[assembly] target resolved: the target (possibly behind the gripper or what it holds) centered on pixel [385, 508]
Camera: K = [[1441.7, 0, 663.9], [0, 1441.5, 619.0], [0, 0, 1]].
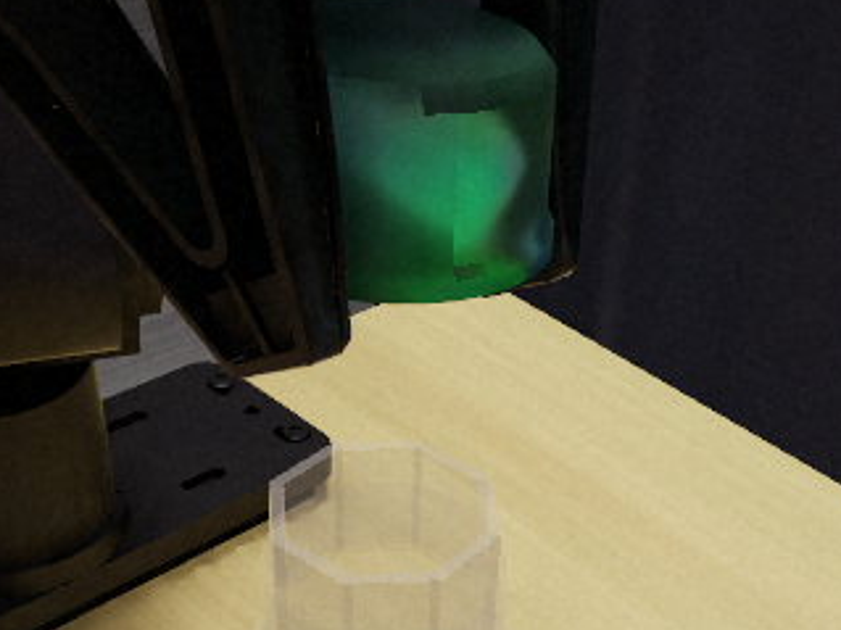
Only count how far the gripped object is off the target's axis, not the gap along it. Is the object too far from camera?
Yes

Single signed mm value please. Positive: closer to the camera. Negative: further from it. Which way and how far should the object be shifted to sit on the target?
10.1

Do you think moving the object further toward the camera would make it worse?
No

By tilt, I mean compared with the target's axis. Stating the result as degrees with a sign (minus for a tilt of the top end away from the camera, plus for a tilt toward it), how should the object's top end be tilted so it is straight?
+6°

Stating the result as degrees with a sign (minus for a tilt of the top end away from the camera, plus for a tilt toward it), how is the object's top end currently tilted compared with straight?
-6°

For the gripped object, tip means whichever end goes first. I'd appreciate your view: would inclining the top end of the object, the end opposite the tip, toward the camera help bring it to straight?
Yes
